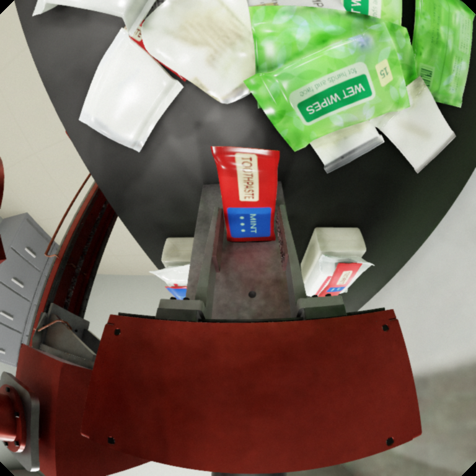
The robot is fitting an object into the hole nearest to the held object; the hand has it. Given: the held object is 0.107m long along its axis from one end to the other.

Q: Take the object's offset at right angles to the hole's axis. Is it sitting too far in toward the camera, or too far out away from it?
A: Too far in toward the camera
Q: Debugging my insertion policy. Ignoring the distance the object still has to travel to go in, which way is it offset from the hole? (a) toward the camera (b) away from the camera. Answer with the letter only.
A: a
